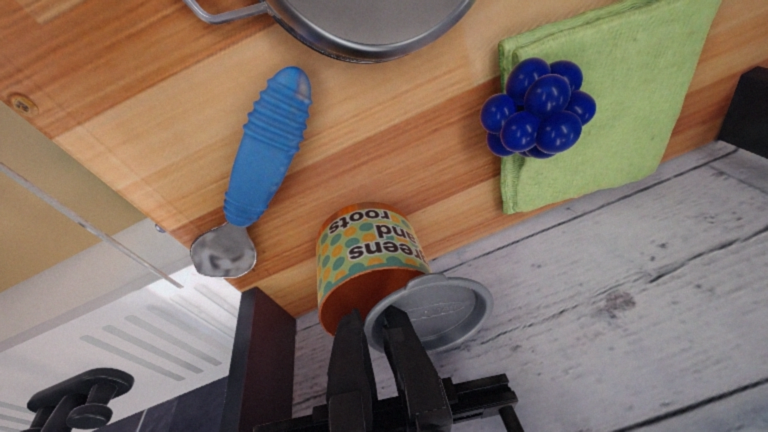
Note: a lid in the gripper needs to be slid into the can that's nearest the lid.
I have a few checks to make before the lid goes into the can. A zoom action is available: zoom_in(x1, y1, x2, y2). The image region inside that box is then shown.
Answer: zoom_in(250, 122, 560, 432)
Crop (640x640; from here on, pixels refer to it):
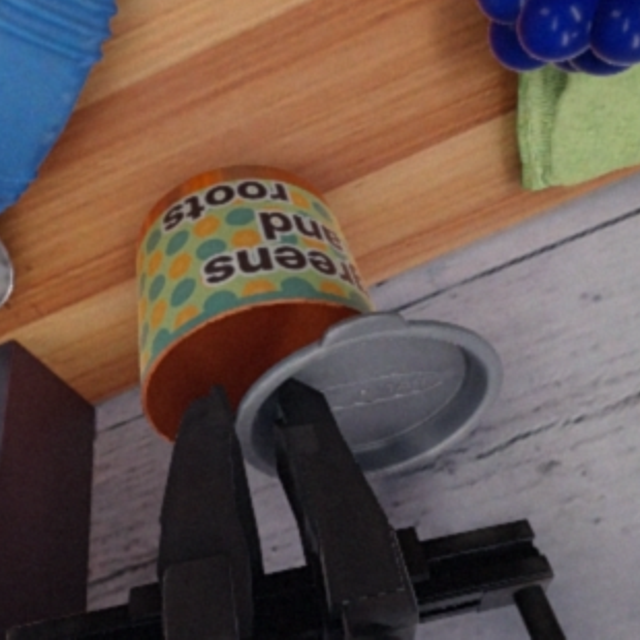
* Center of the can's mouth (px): x=271, y=387
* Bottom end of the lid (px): x=363, y=391
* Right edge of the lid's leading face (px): x=468, y=362
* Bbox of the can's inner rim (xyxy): [146, 302, 388, 456]
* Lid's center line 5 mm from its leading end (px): x=369, y=409
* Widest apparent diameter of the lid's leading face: 220 px
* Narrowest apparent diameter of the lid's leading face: 119 px
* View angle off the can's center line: 56°
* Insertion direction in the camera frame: [-0.19, -0.60, 0.77]
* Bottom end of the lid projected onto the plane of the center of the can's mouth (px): x=356, y=372
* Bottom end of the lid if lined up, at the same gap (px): x=275, y=407

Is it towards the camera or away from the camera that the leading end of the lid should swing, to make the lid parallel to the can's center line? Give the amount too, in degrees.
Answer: Away, 1°

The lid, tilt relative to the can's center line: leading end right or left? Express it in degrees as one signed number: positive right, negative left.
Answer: 1
